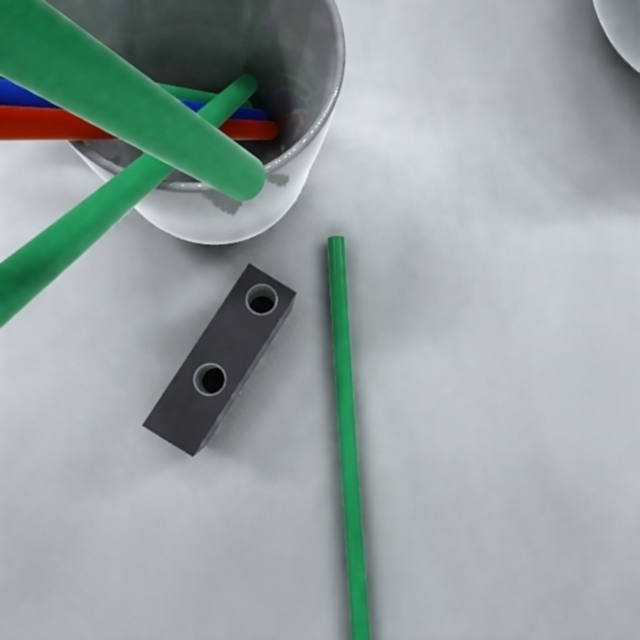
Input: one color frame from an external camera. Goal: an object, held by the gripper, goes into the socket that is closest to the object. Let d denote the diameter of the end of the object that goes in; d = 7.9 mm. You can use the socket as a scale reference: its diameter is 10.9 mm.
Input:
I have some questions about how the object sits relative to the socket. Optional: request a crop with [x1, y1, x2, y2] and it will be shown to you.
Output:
[80, 30, 390, 340]
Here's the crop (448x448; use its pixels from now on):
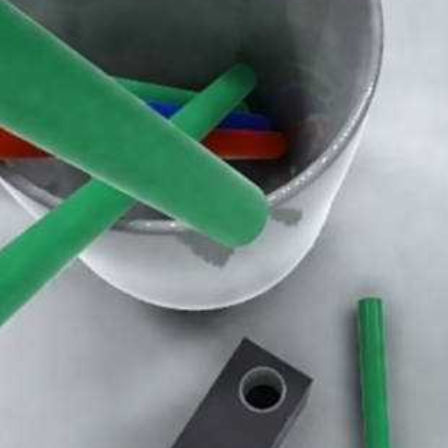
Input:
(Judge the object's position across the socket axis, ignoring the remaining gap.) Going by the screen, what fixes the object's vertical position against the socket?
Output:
Bring it lower
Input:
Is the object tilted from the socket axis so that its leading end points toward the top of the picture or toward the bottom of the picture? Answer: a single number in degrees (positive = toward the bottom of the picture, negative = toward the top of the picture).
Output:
-5
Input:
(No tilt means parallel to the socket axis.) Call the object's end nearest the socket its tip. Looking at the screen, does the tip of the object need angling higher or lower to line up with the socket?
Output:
Lower
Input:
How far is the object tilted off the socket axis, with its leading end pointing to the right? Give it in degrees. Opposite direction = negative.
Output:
25
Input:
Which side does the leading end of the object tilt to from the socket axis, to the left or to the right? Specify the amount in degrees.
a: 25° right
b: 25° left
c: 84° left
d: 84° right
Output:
a
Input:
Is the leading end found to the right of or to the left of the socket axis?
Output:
Left
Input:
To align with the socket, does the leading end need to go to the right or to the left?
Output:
Right
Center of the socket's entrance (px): [262, 389]
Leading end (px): [238, 215]
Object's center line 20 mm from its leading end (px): [143, 154]
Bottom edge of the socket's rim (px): [262, 410]
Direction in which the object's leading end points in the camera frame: [0.32, 0.04, 0.95]
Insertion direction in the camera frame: [-0.10, 0.14, 0.99]
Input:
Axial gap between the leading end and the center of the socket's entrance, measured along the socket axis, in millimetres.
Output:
Hard to tell when looking along the axis: roughly 95 to 116 mm. A look from the side would settle it.
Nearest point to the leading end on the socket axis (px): [256, 222]
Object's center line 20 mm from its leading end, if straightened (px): [231, 130]
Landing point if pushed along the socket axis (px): [254, 386]
